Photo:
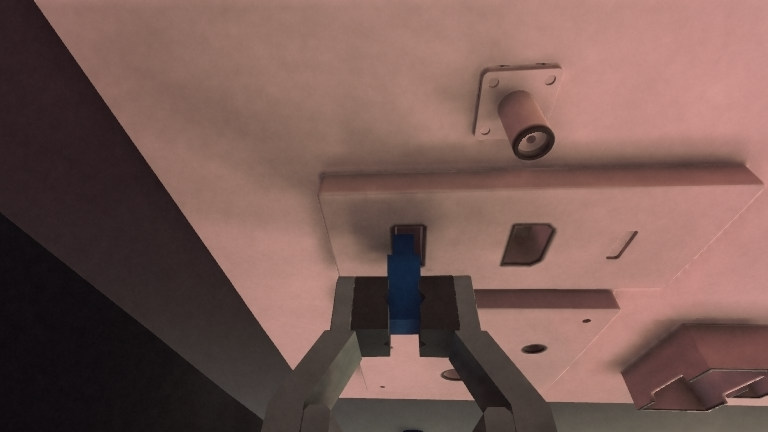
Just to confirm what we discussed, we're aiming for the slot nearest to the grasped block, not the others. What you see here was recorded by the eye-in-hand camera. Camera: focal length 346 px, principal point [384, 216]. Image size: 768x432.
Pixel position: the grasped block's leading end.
[403, 251]
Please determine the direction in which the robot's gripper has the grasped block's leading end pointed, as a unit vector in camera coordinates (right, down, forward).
[0.02, -0.74, 0.67]
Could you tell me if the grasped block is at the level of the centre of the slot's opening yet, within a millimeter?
Yes
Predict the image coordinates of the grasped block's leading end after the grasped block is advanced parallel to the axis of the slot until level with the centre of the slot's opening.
[403, 250]
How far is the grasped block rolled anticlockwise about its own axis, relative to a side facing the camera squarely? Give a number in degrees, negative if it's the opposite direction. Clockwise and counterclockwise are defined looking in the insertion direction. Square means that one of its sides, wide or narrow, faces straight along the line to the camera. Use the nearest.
1
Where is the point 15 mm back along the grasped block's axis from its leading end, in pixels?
[404, 292]
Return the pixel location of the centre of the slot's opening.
[409, 247]
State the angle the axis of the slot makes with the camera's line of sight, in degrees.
52
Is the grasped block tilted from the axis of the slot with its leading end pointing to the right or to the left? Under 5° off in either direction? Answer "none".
none
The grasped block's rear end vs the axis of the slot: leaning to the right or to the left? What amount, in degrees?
1° right
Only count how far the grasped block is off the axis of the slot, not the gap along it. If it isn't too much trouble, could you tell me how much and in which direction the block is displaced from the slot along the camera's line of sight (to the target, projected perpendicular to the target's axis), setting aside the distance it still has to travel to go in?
1.8 mm away from the camera
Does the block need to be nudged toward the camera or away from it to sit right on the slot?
Toward it
